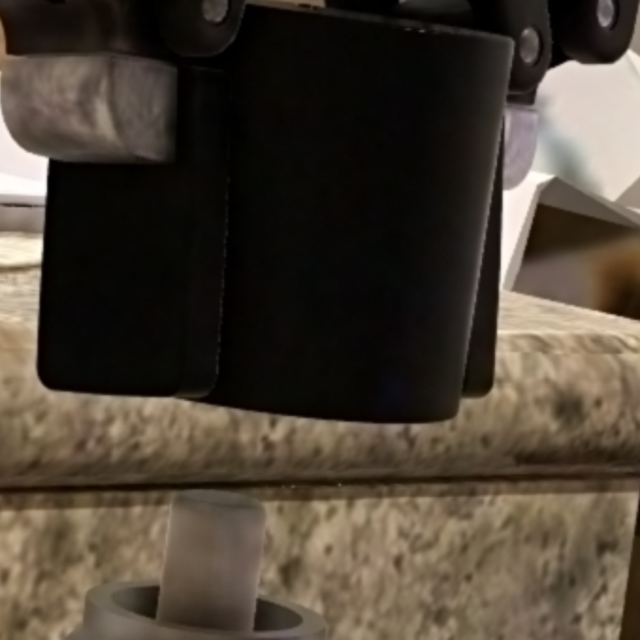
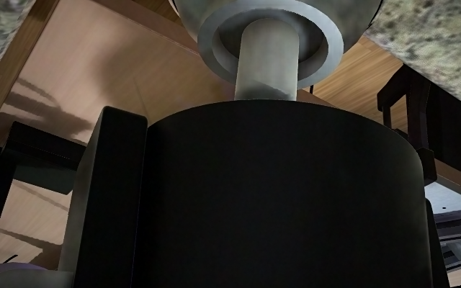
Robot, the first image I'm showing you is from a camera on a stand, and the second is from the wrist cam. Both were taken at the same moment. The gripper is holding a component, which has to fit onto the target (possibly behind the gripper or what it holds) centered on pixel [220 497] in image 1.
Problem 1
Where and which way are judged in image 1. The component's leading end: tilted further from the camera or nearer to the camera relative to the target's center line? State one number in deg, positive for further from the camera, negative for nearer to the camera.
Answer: -1

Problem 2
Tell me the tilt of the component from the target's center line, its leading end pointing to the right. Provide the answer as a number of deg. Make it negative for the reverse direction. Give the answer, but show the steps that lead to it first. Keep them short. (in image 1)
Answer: Leading end at [250, 383]
30 mm back along its center line: [284, 141]
If it were straight, that would be at [280, 141]
The difference has a component of 4.3 px to the right
At about 8.22 px/mm, that's 4.3 / 8.22 = 0.5 mm
Its back end leans asin(0.5 / 30) = 1° that way, so its leading end points to the left
Final answer: -1

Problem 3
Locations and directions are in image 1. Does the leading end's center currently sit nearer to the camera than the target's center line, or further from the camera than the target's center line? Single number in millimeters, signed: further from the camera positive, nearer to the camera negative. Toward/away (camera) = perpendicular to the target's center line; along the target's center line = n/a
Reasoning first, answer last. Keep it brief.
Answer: Image 1: leading end at [250, 383], target at [220, 497]
Image 2: leading end at [272, 176], target at [264, 106]
Let g be the gap along the axis, d the offset away from image 1's camera, and s the offset to the right in image 1
s ≈ 1.9 mm
In image 1 it looks 14.3 mm out along the axis: 0.99 g + 0.17 d = 14.3
In image 2 it looks 2.6 mm across the axis (right is positive): 0.98 d + 0.2 s = 2.6
Solving: g = 14.1 mm, d = 2.3 mm
Final answer: 2.3
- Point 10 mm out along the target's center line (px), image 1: [230, 417]
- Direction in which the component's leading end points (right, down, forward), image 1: [-0.14, 0.98, 0.13]
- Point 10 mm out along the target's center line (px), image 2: [260, 151]
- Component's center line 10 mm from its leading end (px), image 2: [270, 228]
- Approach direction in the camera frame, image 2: [0.10, -0.87, 0.49]
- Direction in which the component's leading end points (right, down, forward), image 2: [0.09, -0.87, 0.48]
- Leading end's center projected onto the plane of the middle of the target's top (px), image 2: [277, 111]
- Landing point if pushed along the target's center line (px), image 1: [236, 496]
